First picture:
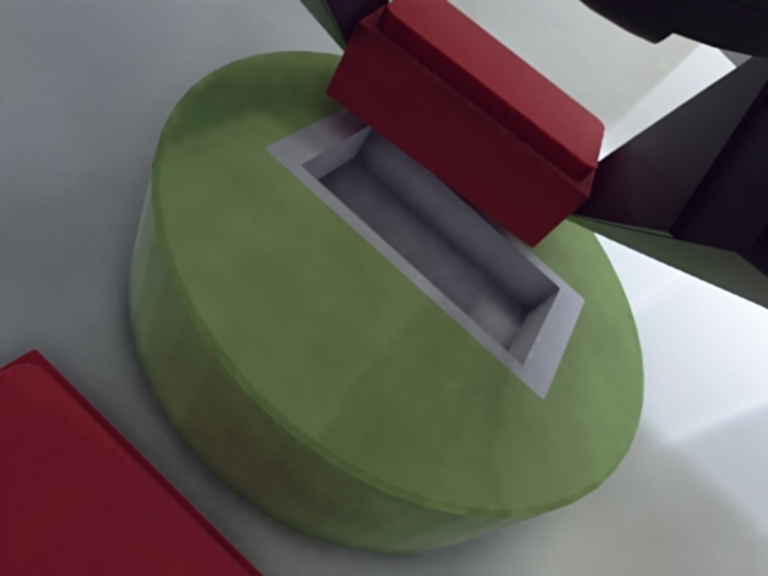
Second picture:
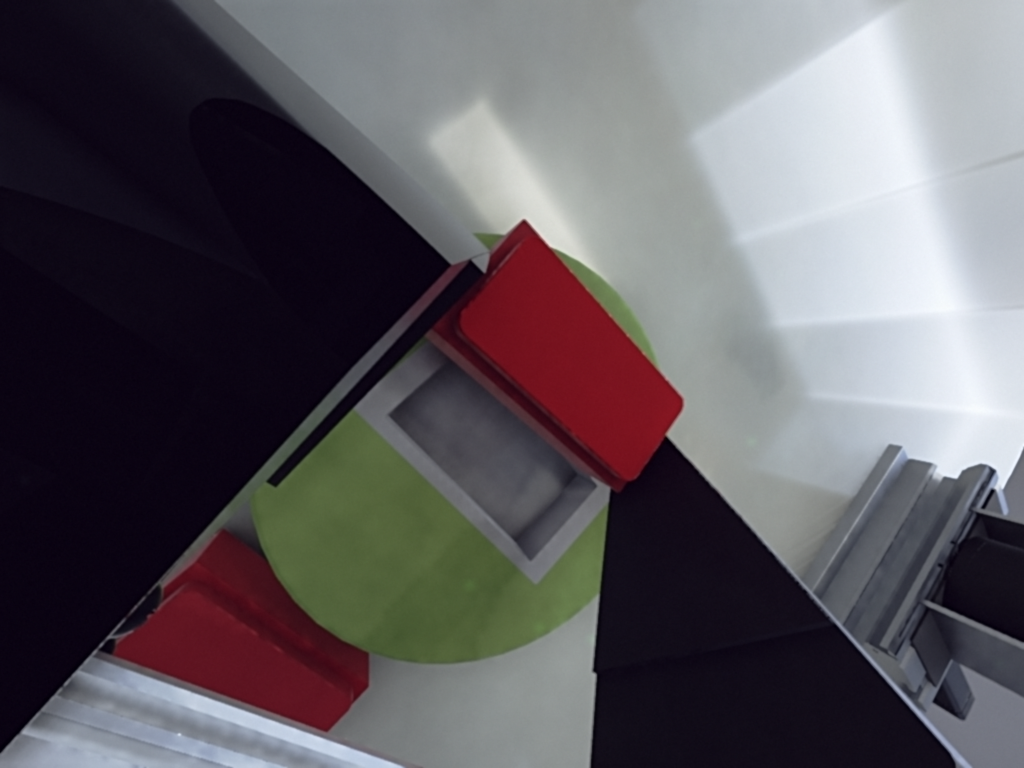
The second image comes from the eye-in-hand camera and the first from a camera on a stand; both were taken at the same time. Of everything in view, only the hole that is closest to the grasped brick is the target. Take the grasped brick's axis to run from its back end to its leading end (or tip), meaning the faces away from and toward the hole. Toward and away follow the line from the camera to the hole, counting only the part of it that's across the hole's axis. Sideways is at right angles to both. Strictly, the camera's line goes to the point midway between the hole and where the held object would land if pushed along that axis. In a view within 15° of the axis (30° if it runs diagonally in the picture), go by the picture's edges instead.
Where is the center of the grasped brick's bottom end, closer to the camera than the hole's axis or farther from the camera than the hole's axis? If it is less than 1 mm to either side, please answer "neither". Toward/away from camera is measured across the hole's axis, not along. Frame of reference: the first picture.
farther
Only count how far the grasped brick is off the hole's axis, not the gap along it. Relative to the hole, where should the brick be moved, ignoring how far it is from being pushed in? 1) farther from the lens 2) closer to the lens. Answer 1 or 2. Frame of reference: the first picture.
2
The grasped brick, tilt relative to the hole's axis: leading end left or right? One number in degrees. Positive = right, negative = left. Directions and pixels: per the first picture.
0
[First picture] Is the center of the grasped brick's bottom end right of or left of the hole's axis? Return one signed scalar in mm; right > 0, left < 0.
-12.1
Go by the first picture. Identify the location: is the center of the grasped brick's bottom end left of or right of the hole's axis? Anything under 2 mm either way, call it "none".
left
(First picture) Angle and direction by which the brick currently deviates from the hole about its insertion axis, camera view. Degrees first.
8° counterclockwise
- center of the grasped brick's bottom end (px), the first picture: [449, 145]
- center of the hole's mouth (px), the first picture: [441, 232]
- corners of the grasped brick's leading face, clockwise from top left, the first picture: [324, 93], [375, 53], [552, 188], [532, 249]
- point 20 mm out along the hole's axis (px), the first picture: [493, 173]
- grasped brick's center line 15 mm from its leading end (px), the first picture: [482, 100]
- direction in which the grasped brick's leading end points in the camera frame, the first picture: [-0.45, 0.54, 0.71]
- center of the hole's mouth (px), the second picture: [504, 455]
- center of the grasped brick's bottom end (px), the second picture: [541, 365]
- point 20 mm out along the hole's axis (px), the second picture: [533, 477]
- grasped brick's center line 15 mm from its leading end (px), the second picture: [567, 367]
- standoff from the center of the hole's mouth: 4.5 mm
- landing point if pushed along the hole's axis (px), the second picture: [534, 364]
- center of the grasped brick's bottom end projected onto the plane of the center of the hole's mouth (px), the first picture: [440, 157]
